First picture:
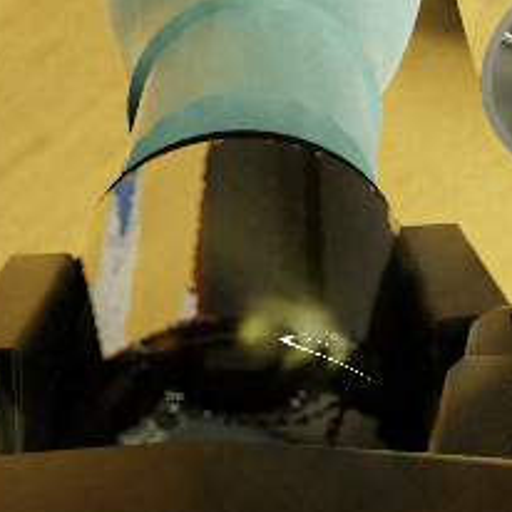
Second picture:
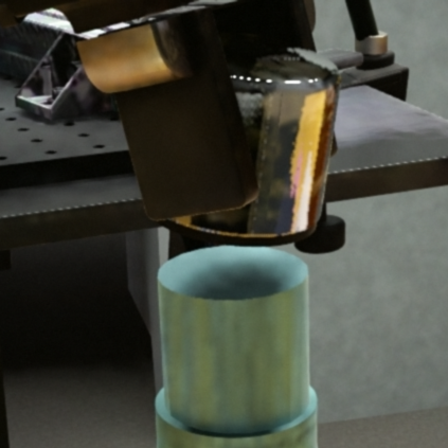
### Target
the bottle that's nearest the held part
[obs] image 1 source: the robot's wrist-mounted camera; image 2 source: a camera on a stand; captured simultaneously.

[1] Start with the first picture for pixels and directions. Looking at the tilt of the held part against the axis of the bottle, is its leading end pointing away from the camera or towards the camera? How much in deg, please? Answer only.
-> Towards, 7.4°

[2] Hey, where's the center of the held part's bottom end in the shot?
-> (243,264)

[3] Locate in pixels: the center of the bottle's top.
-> (247,214)

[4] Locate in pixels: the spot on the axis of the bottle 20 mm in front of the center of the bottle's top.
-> (243,300)

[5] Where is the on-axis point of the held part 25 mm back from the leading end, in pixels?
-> (241,417)

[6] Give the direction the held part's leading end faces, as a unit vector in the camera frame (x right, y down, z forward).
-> [-0.01, -0.57, 0.82]

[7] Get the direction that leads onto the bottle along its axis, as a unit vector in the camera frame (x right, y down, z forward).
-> [0.00, -0.45, 0.89]

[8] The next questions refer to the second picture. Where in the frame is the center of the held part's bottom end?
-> (230,214)

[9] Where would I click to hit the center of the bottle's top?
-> (232,270)

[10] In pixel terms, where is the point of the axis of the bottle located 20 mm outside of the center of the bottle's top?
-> (231,180)

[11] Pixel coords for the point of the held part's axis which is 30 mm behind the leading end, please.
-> (245,74)

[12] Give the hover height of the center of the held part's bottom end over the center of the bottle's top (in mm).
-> 12.6 mm

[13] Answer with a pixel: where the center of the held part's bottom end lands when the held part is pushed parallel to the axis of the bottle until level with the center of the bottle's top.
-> (231,270)

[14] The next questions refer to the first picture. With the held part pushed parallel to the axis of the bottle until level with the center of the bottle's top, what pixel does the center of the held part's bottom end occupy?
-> (246,213)
